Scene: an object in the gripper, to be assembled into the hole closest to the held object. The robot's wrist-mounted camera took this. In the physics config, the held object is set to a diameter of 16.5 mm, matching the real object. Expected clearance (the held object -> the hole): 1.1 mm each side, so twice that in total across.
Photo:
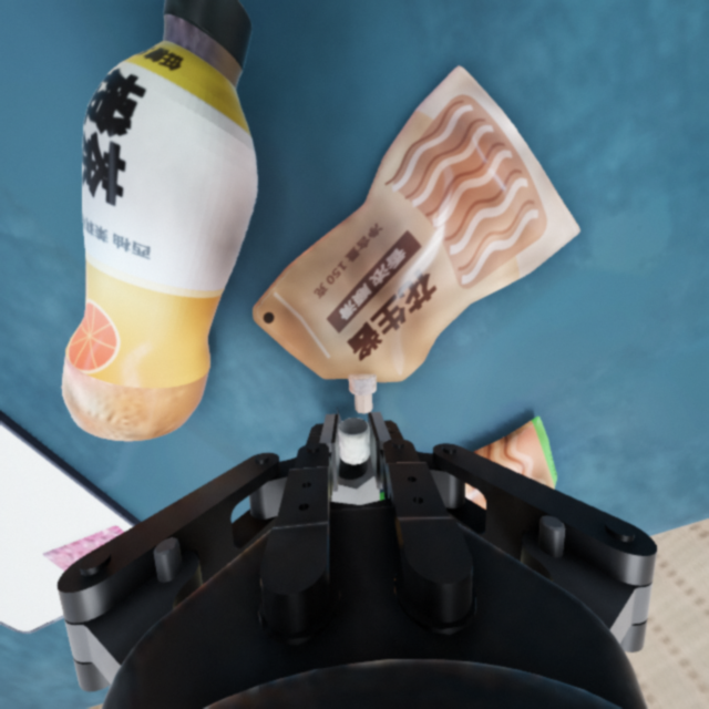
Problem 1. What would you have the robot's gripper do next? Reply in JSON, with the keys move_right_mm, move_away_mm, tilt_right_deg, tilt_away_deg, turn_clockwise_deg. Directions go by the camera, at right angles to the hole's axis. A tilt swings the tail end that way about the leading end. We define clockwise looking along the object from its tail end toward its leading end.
{"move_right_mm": -2.4, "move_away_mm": 1.8, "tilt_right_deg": -1, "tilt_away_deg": 2, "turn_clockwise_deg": 0}
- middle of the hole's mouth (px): (351, 466)
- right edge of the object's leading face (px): (369, 453)
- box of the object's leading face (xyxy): [339, 444, 369, 466]
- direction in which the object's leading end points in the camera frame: [0.03, 0.92, 0.40]
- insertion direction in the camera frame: [0.05, 0.93, 0.37]
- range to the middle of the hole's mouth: 17.0 cm
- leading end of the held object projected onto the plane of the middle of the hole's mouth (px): (355, 468)
